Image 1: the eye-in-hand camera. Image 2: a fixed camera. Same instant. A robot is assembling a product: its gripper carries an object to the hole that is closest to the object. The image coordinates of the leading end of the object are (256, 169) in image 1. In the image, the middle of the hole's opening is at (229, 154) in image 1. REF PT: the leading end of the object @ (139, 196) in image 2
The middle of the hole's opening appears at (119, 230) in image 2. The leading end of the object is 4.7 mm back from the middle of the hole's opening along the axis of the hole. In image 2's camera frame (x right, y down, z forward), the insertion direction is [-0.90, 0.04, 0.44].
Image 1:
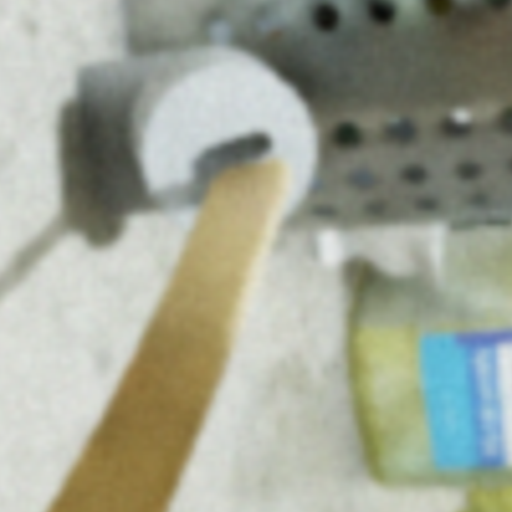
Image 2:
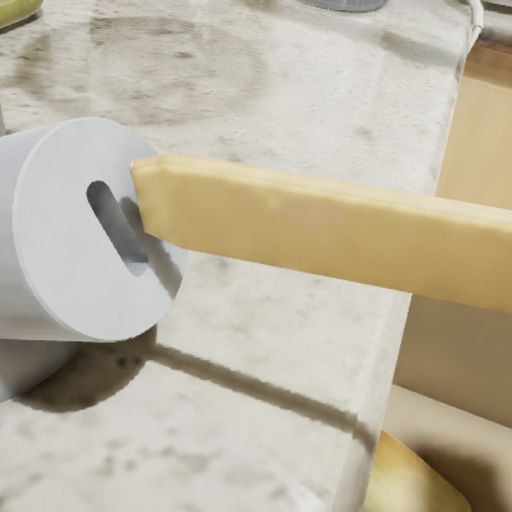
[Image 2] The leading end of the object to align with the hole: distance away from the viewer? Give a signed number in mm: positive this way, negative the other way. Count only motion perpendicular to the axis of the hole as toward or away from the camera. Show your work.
Image 2: leading end at (139, 196), hole at (119, 230)
Image 1: leading end at (256, 169), hole at (229, 154)
Let g be the gap along the axis, d the offset away from image 2's camera, and s the offset downward in image 2
s ≈ -5.7 mm
In image 2 it looks 4.2 mm out along the axis: 0.71 g + 0.71 d + 0.03 s = 4.2
In image 1 it looks 3.1 mm across the axis (right is positive): -0.7 d - 0.72 s = 3.1
Solving: g = 4.7 mm, d = 1.4 mm
Answer: -1.4
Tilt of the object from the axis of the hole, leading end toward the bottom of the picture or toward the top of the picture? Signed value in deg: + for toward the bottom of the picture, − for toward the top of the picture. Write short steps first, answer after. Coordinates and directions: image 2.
Leading end at (139, 196)
50 mm back along its center line: (418, 248)
If it were straight, that would be at (417, 157)
The difference has a component of 92.9 px toward the bottom of the picture
At about 6.92 px/mm, that's 92.9 / 6.92 = 13.4 mm
Its back end leans asin(13.4 / 50) = 16° that way, so its leading end points toward the top of the picture
Answer: -16
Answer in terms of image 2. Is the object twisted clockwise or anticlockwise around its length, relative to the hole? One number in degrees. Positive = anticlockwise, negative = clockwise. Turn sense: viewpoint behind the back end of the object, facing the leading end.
-1
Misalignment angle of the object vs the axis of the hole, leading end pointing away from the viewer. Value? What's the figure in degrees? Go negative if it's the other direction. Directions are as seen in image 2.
-8
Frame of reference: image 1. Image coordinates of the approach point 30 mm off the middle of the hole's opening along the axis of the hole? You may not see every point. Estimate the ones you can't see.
(251, 188)
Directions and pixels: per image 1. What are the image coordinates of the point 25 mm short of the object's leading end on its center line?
(241, 208)
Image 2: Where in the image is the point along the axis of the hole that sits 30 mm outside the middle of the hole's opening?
(260, 216)
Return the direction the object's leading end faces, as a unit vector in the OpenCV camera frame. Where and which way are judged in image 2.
[-0.94, -0.20, 0.26]
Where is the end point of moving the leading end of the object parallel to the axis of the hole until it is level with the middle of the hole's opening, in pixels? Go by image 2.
(120, 198)
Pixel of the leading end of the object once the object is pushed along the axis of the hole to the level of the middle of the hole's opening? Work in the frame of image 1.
(252, 164)
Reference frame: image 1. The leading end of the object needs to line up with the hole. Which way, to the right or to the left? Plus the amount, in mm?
5.6 mm left
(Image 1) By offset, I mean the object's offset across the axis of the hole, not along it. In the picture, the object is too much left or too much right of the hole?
Too much right
